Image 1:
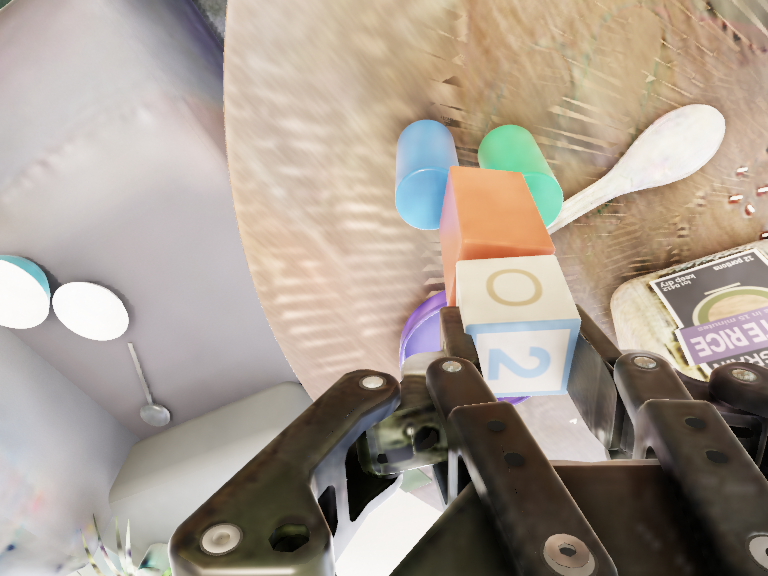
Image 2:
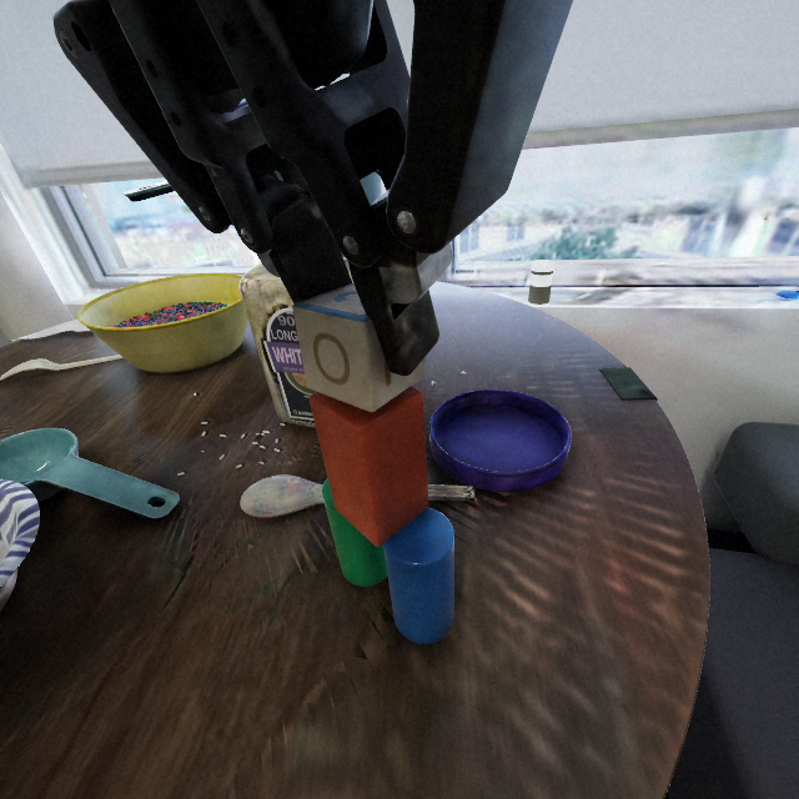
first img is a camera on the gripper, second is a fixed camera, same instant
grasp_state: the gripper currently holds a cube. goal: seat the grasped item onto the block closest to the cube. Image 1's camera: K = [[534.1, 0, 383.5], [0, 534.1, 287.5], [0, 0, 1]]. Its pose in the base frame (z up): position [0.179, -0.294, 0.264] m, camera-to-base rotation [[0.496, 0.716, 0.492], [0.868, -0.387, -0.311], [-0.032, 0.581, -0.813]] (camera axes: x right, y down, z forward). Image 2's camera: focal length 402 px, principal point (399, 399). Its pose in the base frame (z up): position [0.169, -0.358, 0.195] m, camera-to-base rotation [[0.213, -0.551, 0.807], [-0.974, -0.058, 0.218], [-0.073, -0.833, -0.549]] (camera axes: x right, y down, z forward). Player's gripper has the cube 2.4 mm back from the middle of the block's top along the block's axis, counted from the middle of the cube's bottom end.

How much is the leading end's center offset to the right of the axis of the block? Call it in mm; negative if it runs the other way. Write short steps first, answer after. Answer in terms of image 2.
Leading end at (367, 382), block at (365, 392)
Gap along the axis ≈ 2.4 mm
Pushed straight on, it lands at (368, 388)
Its miss has a component of 3.9 px right
Scale that way ≈ 2.82 px/mm
Offset = 3.9 / 2.82 = 1.4 mm
So: +1.4

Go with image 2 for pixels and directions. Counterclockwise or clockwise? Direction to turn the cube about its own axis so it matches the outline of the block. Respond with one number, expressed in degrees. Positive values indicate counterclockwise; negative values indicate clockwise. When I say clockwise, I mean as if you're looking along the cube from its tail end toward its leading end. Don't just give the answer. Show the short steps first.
Across its leading end, its midline runs from (336, 372) to (402, 394)
Matched to the block, that would run from (342, 369) to (396, 397)
So it's rolled about 11° counterclockwise
So: -11

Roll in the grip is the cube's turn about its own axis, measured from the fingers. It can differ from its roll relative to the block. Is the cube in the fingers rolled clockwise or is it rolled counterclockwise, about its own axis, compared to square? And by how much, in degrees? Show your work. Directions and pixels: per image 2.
Across its leading end, its midline runs from (336, 372) to (402, 394)
Square in the fingers, that would run from (338, 371) to (400, 395)
So it's rolled about 3° counterclockwise
So: counterclockwise, 3°

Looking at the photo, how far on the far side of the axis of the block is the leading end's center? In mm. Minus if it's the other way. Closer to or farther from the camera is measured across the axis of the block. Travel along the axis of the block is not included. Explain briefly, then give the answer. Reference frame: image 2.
Image 2: leading end at (367, 382), block at (365, 392)
Image 1: leading end at (503, 294), block at (499, 283)
Let g be the gap along the axis, d the offset away from image 2's camera, and s the offset to the right in image 2
s ≈ 1.4 mm
In image 2 it looks 3.4 mm out along the axis: 0.85 g + 0.53 d = 3.4
In image 1 it looks 0.2 mm across the axis (right is positive): 0.53 d - 0.85 s = 0.2
Solving: g = 2.4 mm, d = 2.6 mm
So: +2.6

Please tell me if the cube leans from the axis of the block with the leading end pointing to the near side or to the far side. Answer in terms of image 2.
near side

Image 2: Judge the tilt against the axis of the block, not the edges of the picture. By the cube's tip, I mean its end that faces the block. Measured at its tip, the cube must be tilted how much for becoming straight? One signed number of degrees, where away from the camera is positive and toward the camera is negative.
+3°
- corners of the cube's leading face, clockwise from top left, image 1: (455, 259), (556, 252), (546, 326), (456, 331)
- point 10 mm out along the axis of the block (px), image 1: (504, 301)
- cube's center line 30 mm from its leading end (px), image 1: (519, 361)
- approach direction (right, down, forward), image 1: [0.03, -0.58, 0.81]
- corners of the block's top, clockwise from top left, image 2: (306, 395), (371, 364), (424, 390), (357, 429)
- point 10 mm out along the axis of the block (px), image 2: (361, 368)
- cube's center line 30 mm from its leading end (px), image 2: (359, 299)
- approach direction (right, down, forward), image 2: [0.07, 0.83, 0.55]
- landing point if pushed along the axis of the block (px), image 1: (501, 289)

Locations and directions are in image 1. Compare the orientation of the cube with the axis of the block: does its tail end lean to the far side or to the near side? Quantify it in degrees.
far side, 3°
